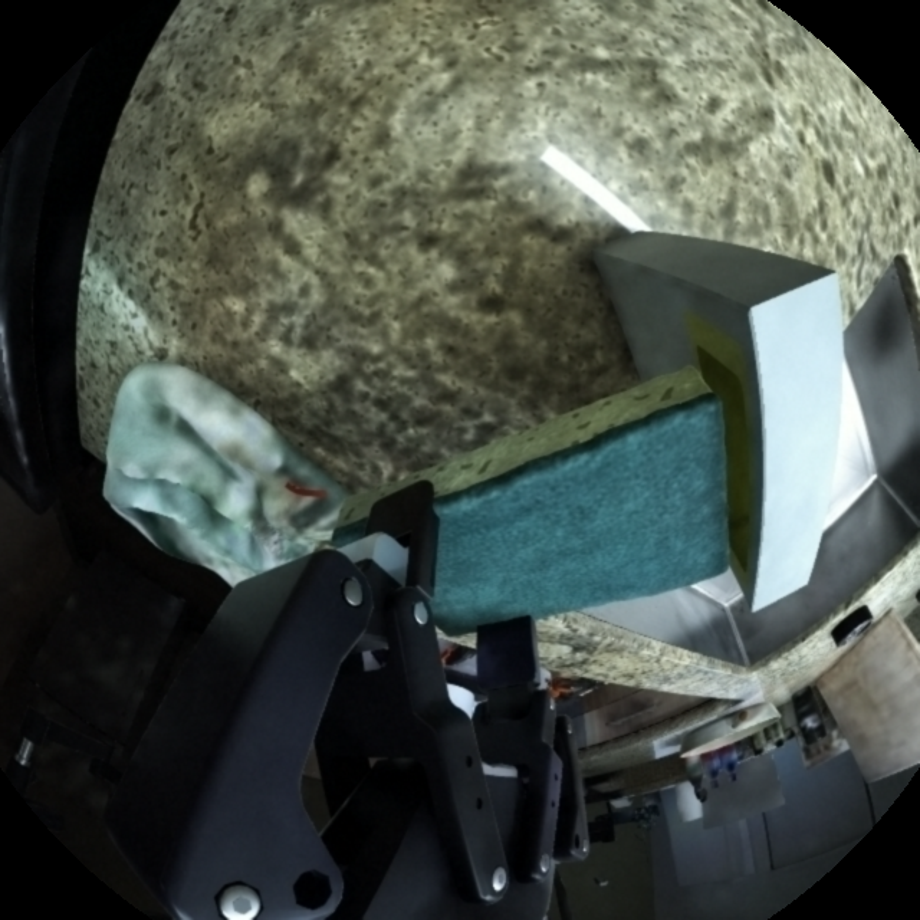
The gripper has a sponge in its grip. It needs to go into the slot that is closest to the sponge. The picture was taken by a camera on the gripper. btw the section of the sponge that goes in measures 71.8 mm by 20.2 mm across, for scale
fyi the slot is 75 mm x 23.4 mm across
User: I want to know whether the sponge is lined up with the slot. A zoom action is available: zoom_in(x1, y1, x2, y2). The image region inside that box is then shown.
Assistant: zoom_in(350, 260, 780, 690)
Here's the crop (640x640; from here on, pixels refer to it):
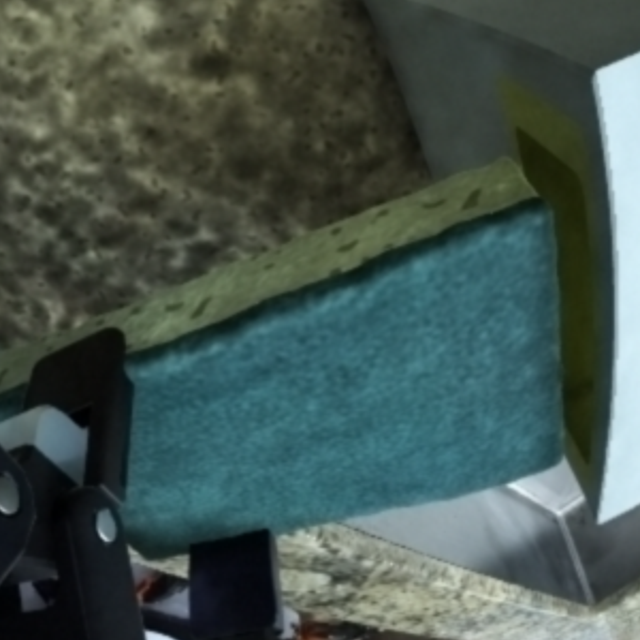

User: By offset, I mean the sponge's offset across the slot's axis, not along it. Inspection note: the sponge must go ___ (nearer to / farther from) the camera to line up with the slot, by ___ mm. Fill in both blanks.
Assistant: Nearer to, 3 mm

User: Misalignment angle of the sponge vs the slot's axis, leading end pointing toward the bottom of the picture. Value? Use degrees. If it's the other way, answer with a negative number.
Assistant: 4

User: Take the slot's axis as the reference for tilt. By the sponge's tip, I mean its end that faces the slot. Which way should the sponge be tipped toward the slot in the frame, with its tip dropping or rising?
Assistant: rising
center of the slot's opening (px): (565,318)
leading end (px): (553,327)
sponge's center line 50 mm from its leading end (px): (322,405)
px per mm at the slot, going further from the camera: 1.5
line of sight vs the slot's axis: 72°
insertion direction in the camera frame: [0.87, -0.38, -0.32]
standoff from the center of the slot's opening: 0.2 cm
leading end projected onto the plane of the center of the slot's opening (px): (561,323)
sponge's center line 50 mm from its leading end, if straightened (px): (324,422)
